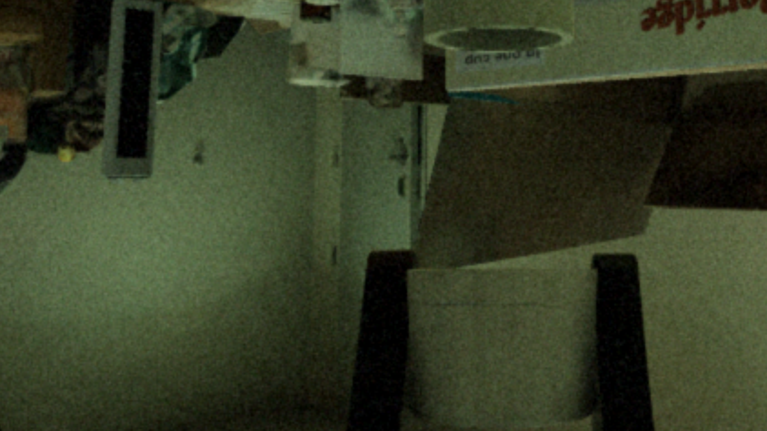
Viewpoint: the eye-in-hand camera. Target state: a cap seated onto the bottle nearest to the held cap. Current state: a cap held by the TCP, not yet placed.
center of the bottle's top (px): [499, 40]
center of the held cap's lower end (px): [502, 268]
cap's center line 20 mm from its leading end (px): [502, 403]
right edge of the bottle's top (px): [574, 40]
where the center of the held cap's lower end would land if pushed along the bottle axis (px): [500, 40]
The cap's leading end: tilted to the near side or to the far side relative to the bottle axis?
far side
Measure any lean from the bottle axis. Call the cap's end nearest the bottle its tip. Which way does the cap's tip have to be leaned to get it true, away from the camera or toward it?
Toward
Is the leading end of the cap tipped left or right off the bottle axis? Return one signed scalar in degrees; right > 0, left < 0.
1
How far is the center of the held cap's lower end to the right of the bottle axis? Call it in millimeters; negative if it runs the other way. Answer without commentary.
0.2
